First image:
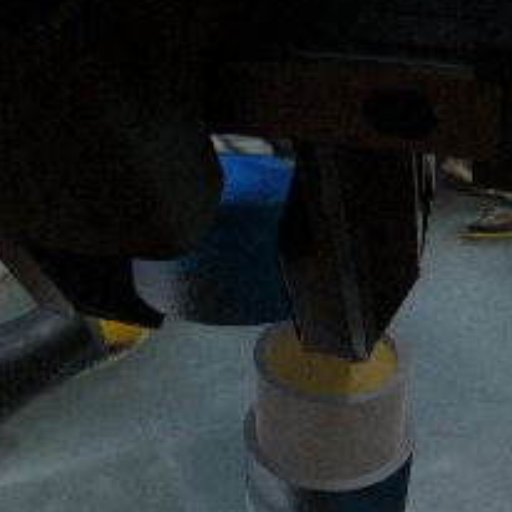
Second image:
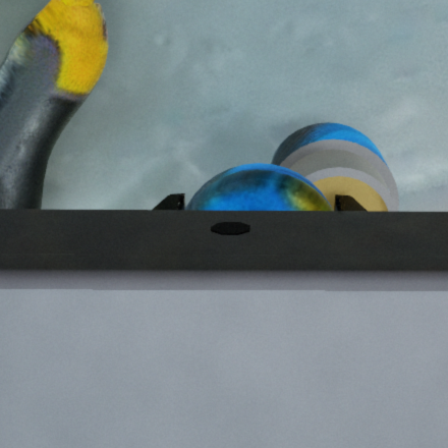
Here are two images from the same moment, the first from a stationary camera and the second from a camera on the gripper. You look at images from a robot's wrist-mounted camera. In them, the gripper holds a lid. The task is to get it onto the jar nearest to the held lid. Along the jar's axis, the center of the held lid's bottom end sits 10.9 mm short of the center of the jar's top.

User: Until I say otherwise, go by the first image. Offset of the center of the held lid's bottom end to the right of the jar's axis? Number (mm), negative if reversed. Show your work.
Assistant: Leading end at (232, 284), jar at (331, 352)
Gap along the axis ≈ 10.9 mm
Pushed straight on, it lands at (236, 336)
Its miss has a component of 94.4 px to the left
Scale that way ≈ 5.77 px/mm
Offset = 94.4 / 5.77 = 16.4 mm
Answer: -16.4

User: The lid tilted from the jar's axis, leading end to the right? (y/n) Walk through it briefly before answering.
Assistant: Leading end at (232, 284)
10 mm back along its center line: (232, 227)
If it were straight, that would be at (228, 231)
The difference has a component of 3.6 px to the right
At about 6.15 px/mm, that's 3.6 / 6.15 = 0.6 mm
Its rear end leans asin(0.6 / 10) = 3° that way, so its leading end points to the left
Answer: no

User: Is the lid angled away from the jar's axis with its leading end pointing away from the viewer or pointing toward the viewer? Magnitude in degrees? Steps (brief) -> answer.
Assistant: If it were straight, the lid would be seen about 58° from end-on
It's seen about 66° from end-on
Its rear end leans 66 - 58 = 8° away from the viewer, so its leading end points toward the viewer
Answer: toward, 8 degrees

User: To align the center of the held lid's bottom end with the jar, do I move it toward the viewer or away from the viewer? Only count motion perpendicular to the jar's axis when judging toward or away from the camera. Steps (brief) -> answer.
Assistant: The first image: leading end at (232, 284), jar at (331, 352)
The second image: leading end at (258, 244), jar at (338, 227)
Let g be the gap along the axis, d the offset away from the first image's camera, and s the offset to the right in the first image
s ≈ -16.4 mm
In the first image it looks 11.1 mm out along the axis: 0.8 g + 0.6 d + 0.04 s = 11.1
In the second image it looks -0.5 mm out along the axis: 0.33 g - 0.94 d - 0.04 s = -0.5
Solving: g = 10.9 mm, d = 5.1 mm
Answer: toward

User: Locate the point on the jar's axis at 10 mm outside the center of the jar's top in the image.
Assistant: (332, 302)

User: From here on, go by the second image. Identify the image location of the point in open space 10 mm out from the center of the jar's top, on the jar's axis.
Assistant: (342, 243)

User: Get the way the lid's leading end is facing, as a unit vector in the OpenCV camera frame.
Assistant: [-0.02, -0.01, 1.00]

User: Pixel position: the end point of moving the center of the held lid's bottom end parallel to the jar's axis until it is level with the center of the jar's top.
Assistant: (259, 226)
